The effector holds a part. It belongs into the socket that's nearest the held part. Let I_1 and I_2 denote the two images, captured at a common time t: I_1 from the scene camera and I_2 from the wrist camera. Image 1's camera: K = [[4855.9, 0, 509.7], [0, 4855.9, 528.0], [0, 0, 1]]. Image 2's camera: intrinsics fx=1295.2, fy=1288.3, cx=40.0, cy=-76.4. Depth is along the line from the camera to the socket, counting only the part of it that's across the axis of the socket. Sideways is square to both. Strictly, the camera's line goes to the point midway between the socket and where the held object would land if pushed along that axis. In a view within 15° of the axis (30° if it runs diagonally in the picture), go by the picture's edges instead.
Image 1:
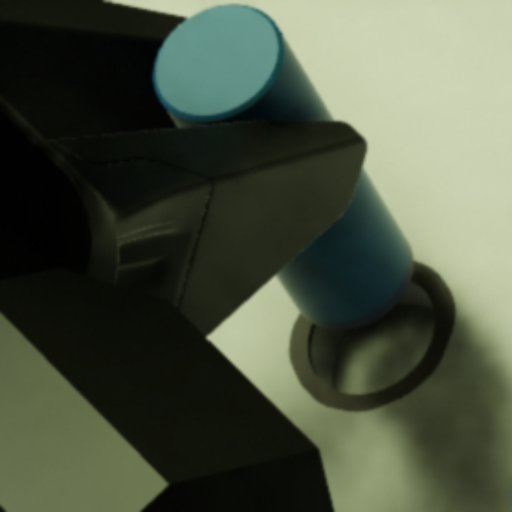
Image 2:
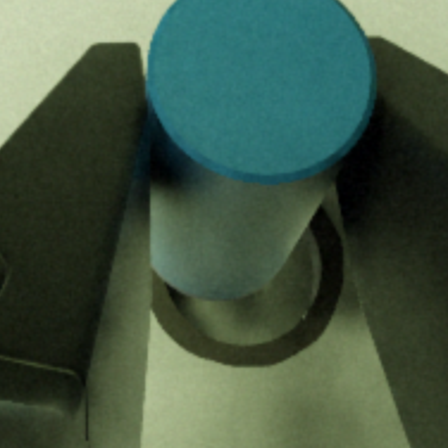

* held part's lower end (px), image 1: (353, 275)
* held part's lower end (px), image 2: (214, 223)
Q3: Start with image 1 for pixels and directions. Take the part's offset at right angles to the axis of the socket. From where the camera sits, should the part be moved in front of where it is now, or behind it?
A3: in front
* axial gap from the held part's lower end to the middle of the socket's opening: 7 mm
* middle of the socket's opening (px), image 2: (241, 262)
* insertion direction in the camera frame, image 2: [0.08, 0.38, 0.92]
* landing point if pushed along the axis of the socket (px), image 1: (375, 303)
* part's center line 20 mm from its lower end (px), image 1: (300, 191)
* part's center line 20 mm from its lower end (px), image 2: (229, 175)
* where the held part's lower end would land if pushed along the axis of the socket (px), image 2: (211, 234)
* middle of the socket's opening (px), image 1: (370, 333)
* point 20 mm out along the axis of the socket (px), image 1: (308, 255)
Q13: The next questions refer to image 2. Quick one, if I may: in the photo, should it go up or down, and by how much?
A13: Down, 3 mm
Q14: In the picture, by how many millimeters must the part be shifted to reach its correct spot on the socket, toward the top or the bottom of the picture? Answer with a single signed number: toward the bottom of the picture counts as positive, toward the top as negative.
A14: +3 mm
